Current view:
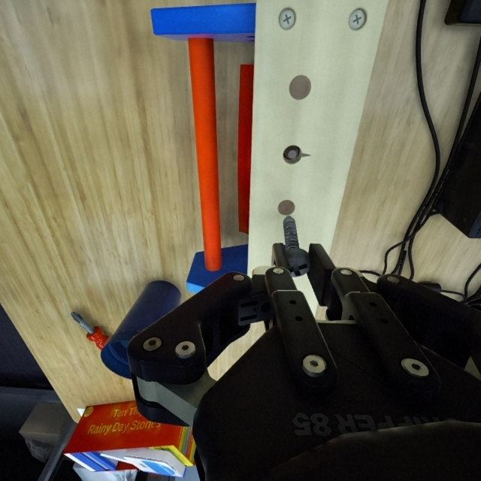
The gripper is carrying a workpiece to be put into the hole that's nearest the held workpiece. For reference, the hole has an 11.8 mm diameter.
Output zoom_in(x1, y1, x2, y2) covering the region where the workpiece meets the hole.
zoom_in(220, 160, 320, 260)
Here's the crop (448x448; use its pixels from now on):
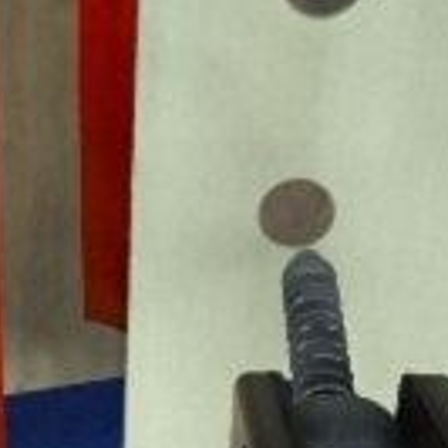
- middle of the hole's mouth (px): (296, 213)
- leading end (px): (306, 262)
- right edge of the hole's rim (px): (332, 206)
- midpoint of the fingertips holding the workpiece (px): (331, 433)
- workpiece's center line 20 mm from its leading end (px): (317, 341)
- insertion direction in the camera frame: [0.05, -0.55, 0.84]
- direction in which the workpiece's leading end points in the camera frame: [0.05, -0.67, 0.74]
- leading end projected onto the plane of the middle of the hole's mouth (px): (301, 236)
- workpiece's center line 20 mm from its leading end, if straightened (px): (319, 325)
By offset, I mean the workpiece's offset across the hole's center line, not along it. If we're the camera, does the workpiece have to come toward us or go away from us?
toward us
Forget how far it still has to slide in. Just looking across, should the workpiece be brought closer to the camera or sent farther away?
closer
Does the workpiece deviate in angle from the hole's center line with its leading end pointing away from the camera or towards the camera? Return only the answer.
towards
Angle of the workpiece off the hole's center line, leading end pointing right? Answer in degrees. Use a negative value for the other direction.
2
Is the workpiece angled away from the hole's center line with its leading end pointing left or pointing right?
right
